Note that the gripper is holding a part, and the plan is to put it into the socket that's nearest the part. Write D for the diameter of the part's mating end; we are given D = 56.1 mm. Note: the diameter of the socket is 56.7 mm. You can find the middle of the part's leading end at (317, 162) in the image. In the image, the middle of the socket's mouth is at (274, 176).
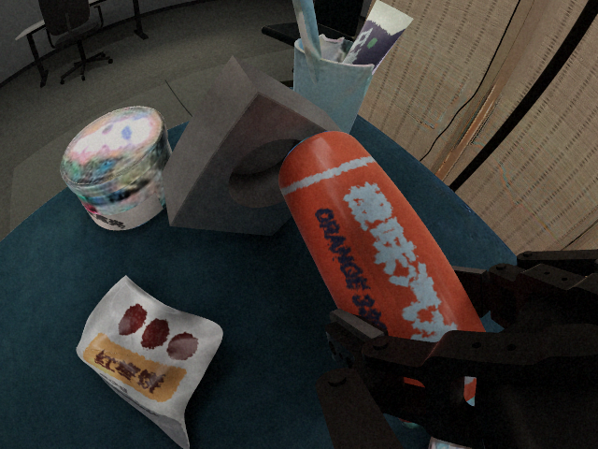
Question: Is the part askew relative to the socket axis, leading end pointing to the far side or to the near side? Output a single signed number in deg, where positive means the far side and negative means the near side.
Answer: +1
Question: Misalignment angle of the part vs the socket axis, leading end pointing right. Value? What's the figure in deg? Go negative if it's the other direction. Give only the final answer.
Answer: 0
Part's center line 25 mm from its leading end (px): (336, 192)
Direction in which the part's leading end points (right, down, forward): [-0.40, -0.79, 0.47]
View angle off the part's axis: 53°
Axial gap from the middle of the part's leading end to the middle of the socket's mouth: 3.0 mm
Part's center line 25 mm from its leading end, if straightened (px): (337, 192)
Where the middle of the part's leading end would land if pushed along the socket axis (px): (314, 159)
